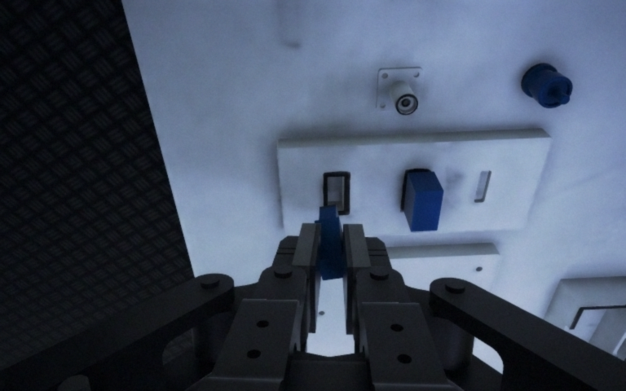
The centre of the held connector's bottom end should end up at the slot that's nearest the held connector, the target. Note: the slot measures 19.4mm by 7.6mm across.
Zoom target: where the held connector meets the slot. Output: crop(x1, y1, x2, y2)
crop(240, 120, 400, 280)
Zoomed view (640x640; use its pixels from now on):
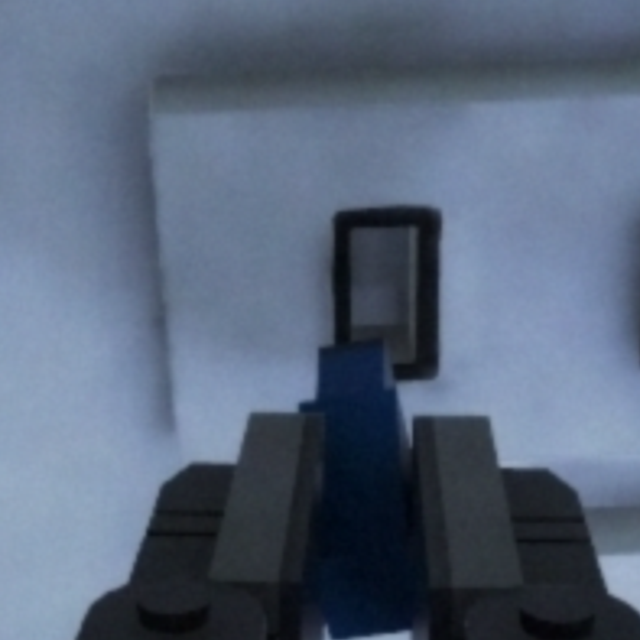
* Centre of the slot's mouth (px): (383, 299)
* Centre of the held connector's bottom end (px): (369, 415)
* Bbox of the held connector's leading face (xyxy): [318, 336, 418, 488]
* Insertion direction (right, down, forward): [-0.03, -0.57, 0.82]
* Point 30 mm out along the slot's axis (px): (407, 475)
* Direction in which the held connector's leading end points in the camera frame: [0.04, -0.56, 0.83]
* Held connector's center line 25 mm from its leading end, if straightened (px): (390, 593)
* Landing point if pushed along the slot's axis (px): (354, 279)
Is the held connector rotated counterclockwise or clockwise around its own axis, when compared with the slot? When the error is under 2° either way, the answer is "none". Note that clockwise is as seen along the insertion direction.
Counterclockwise
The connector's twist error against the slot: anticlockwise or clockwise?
The twist error is anticlockwise.
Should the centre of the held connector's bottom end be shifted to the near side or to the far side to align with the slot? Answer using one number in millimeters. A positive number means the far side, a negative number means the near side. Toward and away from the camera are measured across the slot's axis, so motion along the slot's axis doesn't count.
3.3
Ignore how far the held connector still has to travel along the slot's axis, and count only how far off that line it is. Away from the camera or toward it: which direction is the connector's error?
Toward the camera.
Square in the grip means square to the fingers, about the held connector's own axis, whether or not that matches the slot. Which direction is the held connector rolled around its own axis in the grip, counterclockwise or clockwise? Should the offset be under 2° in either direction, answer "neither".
Counterclockwise
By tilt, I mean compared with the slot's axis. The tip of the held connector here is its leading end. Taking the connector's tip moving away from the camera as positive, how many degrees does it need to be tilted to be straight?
-1.7°
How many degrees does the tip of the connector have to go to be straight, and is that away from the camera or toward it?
1.7°, toward the camera
